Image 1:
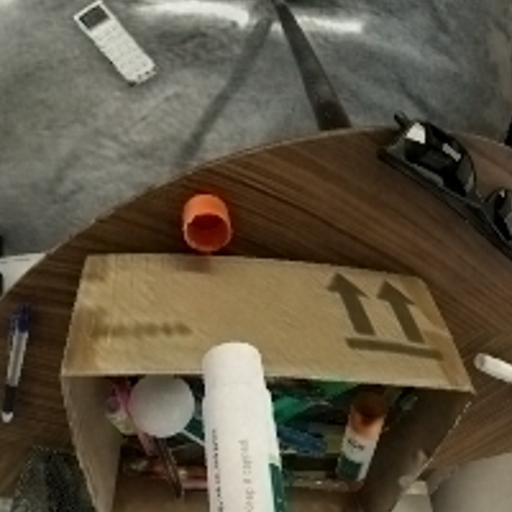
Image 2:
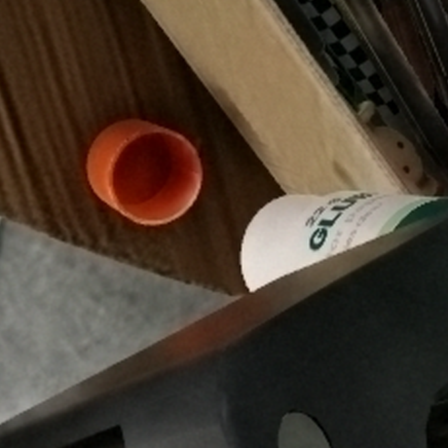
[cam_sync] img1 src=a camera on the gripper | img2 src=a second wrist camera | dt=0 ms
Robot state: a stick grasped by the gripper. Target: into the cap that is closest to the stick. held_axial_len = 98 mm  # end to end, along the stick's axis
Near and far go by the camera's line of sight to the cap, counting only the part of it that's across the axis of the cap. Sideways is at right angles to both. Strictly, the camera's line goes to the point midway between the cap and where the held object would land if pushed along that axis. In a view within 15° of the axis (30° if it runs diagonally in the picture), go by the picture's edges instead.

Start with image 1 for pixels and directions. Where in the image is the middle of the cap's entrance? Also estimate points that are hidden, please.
(207, 232)
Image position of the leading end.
(231, 360)
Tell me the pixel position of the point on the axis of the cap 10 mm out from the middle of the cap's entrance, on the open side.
(208, 242)
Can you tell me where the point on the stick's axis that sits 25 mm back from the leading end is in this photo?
(238, 413)
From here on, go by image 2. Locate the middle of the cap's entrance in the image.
(155, 176)
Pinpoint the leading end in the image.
(295, 254)
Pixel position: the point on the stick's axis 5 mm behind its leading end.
(307, 256)
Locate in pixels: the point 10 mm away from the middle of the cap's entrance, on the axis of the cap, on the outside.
(167, 182)
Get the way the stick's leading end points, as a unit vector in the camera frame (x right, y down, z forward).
[-0.51, 0.00, 0.86]
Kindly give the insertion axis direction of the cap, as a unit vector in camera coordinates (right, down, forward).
[-0.43, -0.12, 0.90]
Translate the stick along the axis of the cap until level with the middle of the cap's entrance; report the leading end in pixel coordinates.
(141, 174)
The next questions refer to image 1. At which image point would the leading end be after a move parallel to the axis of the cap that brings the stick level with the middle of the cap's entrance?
(213, 229)
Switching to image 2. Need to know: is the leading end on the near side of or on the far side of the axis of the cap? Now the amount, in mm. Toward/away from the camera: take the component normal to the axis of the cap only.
3.9 mm to the near side
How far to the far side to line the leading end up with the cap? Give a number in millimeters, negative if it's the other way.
3.9
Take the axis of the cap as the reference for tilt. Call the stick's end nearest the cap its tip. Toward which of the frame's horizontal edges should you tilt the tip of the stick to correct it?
Toward the top edge
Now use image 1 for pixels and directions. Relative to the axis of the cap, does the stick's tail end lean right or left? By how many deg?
0 degrees
